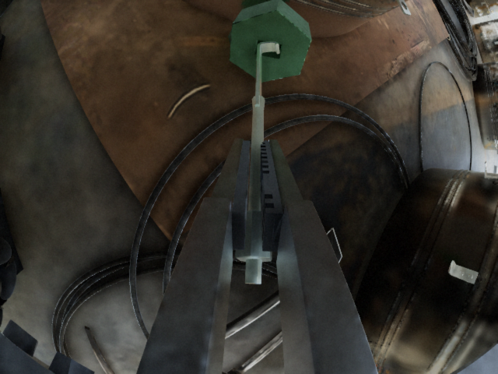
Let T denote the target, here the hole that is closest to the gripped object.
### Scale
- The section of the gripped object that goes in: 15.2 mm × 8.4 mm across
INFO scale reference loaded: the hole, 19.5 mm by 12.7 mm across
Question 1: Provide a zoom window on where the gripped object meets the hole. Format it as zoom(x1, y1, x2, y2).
zoom(220, 0, 320, 100)
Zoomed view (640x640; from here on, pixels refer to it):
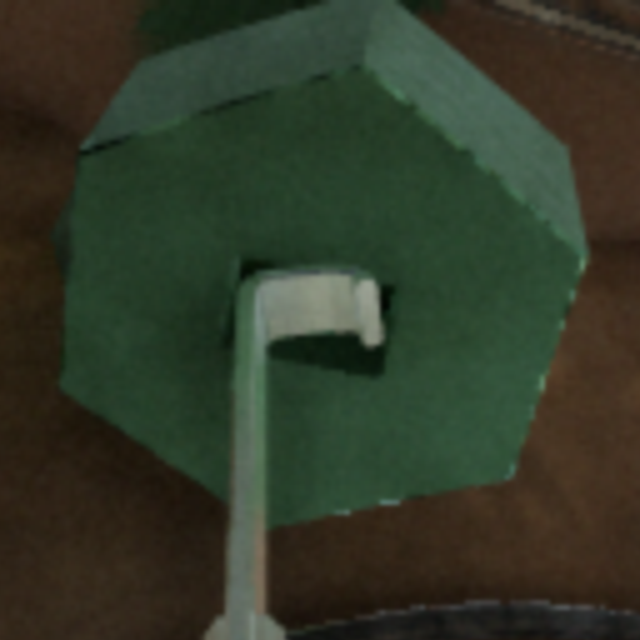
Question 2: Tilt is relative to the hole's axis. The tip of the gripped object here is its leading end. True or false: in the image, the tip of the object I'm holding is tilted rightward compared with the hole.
False
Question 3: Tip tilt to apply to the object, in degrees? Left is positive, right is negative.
-6°
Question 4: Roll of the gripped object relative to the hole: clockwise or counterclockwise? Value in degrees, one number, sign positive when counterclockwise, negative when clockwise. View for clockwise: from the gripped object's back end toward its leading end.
+17
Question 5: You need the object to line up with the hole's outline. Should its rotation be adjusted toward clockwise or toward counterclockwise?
It should be adjusted toward clockwise.
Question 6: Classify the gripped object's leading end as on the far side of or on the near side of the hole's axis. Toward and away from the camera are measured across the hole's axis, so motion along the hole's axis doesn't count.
Near side
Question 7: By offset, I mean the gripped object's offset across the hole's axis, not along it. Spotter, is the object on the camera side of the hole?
Yes
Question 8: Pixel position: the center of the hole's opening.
(309, 318)
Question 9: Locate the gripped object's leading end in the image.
(308, 296)
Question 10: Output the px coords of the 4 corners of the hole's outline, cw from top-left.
(232, 255), (404, 289), (381, 380), (217, 347)
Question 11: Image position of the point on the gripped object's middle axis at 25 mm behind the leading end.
(314, 400)
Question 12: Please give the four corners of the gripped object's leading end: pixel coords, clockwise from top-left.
(248, 270), (358, 259), (366, 322), (260, 333)
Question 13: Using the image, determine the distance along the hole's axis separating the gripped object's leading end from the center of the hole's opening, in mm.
1
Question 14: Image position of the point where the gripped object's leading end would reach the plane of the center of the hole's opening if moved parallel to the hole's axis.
(309, 291)
